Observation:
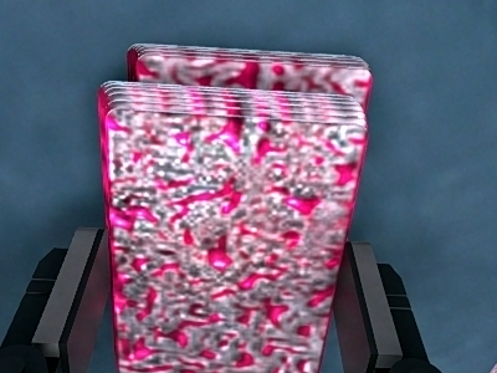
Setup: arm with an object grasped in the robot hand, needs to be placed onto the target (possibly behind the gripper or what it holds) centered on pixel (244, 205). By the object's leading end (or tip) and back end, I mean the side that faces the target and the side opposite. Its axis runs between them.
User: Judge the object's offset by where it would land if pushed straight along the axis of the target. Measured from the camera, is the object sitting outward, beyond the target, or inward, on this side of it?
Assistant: Outward
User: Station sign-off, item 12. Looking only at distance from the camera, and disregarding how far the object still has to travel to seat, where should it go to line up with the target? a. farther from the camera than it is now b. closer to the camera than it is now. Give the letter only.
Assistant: b
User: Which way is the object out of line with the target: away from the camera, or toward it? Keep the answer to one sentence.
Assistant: It is out of line away from the camera.
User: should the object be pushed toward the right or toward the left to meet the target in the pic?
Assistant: toward the right
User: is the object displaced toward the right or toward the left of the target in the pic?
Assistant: toward the left
